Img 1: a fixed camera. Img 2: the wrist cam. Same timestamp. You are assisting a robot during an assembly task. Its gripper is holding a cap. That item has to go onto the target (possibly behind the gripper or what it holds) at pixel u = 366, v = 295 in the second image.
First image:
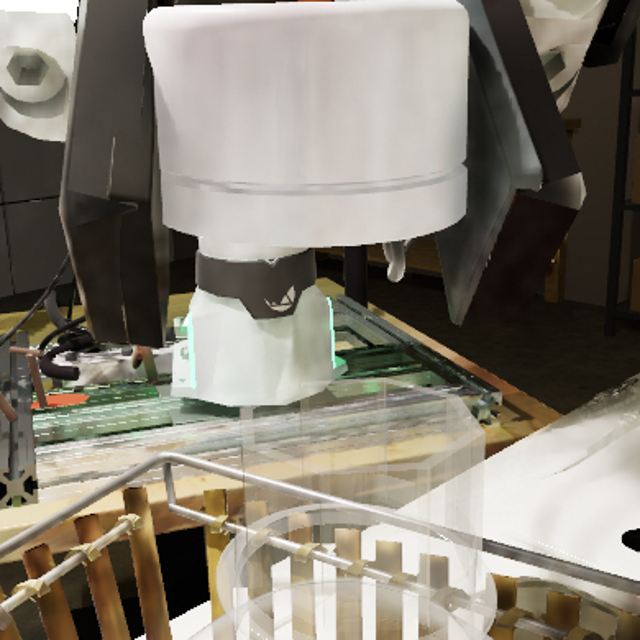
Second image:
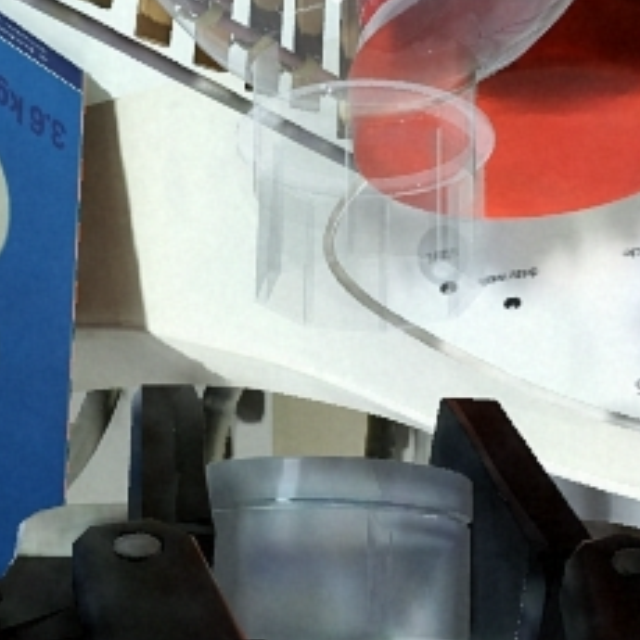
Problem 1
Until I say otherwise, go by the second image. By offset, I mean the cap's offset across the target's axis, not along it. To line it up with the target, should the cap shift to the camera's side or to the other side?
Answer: the other side

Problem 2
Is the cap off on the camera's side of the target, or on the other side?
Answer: the camera's side

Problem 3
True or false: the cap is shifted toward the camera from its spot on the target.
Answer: True

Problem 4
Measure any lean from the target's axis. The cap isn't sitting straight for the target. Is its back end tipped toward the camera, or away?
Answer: Away

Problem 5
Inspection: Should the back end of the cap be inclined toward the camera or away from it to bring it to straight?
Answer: The back end should be inclined 4° toward the camera.

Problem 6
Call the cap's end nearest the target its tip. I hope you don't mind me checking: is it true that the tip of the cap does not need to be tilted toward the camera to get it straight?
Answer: Yes

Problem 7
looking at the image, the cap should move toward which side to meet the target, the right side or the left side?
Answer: the right side

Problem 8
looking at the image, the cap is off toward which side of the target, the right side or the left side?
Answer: the left side
